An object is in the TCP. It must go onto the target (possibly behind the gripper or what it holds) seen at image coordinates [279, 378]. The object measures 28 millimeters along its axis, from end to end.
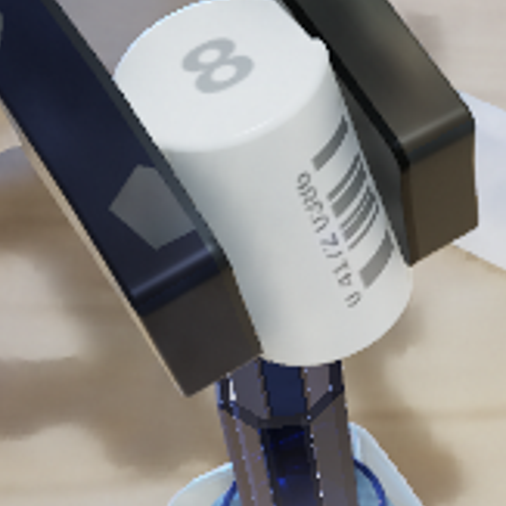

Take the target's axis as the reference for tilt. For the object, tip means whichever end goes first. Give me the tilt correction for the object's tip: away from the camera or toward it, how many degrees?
Toward the camera, 2°

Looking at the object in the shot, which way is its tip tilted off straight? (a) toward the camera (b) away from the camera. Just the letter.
b

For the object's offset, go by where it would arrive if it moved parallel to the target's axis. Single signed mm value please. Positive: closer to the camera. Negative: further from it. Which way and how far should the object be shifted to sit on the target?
-2.8

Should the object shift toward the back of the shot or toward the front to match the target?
Toward the back

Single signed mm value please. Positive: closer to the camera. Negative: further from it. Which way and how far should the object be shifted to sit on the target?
-2.8

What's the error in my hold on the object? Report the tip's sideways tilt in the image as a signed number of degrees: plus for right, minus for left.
12°

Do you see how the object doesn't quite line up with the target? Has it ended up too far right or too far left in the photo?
It's ended up too far right.
